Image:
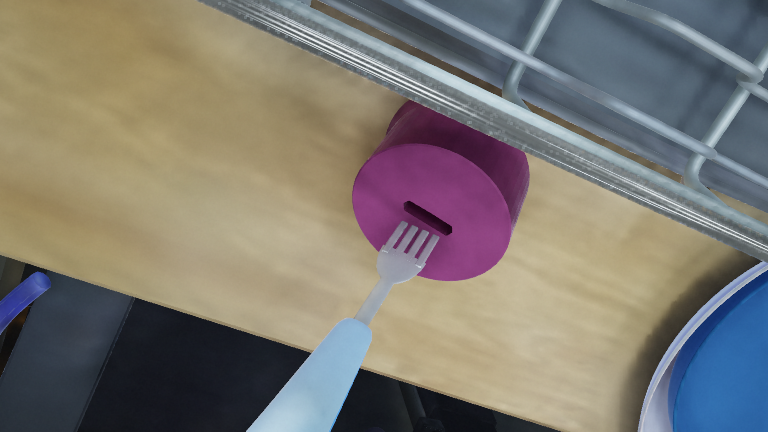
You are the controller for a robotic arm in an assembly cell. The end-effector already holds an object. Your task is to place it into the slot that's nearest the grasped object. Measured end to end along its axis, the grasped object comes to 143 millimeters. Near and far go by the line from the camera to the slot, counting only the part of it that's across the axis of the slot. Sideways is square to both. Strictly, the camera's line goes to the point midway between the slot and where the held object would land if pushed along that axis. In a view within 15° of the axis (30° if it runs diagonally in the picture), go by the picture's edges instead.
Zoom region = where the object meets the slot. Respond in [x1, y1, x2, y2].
[320, 160, 490, 330]
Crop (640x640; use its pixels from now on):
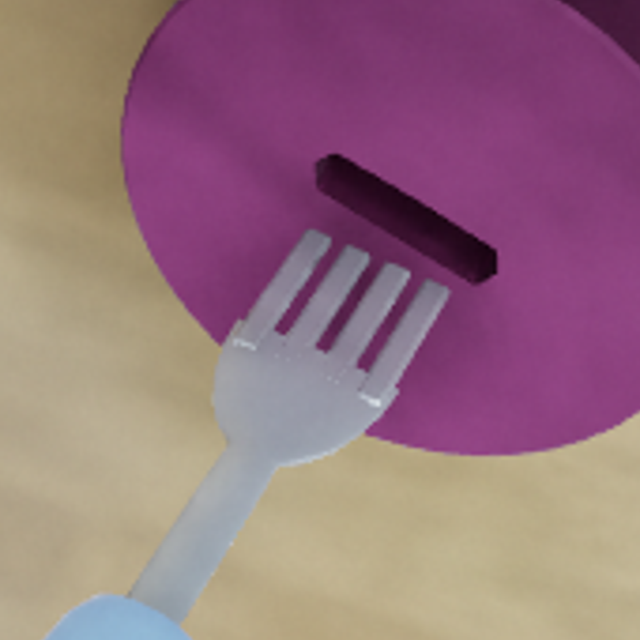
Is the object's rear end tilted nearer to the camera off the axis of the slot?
No
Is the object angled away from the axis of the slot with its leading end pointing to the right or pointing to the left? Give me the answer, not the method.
Right
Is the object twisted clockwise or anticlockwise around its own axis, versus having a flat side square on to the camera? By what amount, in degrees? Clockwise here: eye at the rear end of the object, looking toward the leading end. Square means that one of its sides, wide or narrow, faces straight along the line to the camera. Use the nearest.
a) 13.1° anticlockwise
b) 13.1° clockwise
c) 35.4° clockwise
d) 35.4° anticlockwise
a
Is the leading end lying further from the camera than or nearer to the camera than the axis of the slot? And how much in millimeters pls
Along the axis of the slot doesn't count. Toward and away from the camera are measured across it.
5 mm further
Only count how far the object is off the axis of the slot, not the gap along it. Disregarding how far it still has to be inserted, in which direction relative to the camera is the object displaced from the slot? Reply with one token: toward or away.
away
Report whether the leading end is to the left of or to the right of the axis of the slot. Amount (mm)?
0 mm
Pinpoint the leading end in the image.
(378, 259)
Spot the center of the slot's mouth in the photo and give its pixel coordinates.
(405, 218)
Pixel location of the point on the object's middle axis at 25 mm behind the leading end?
(284, 409)
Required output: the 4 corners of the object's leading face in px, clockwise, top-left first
(308, 224), (452, 285), (449, 295), (306, 234)
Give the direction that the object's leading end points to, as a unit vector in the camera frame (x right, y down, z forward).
[0.43, -0.60, 0.67]
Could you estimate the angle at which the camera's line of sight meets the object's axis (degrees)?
46.9
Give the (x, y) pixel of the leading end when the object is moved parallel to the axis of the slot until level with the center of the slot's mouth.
(385, 247)
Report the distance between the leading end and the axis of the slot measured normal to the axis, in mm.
5
